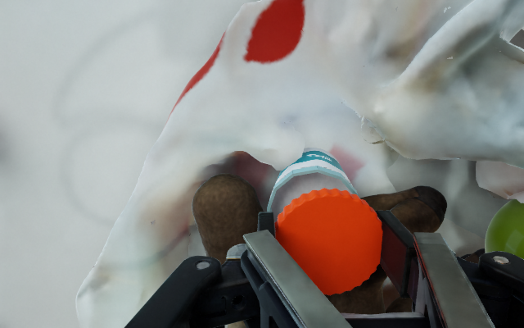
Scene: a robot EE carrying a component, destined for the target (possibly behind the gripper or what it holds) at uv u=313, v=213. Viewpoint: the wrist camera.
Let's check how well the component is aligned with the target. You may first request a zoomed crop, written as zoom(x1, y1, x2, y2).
zoom(210, 128, 410, 328)
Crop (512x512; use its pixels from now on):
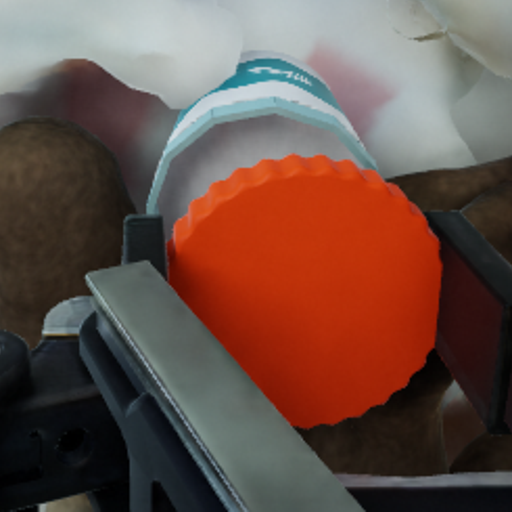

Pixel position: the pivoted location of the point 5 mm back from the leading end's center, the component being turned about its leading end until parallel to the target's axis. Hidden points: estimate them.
(297, 299)

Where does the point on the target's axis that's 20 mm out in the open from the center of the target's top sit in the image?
(269, 273)

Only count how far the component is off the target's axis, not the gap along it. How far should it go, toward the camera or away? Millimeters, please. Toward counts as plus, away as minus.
+9.0 mm

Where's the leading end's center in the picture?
(296, 284)

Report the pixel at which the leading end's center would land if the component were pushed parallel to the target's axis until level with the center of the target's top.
(293, 259)

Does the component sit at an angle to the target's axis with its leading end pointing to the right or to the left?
Left

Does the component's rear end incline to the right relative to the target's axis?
Yes

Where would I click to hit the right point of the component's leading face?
(437, 267)

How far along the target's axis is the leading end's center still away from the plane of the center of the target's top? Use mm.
9.1 mm

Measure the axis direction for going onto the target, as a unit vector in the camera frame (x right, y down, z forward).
[0.11, -0.32, 0.94]

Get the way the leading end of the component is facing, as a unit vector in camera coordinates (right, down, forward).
[-0.01, -0.28, 0.96]

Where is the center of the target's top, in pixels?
(265, 219)

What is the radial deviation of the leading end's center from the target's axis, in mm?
10.1 mm
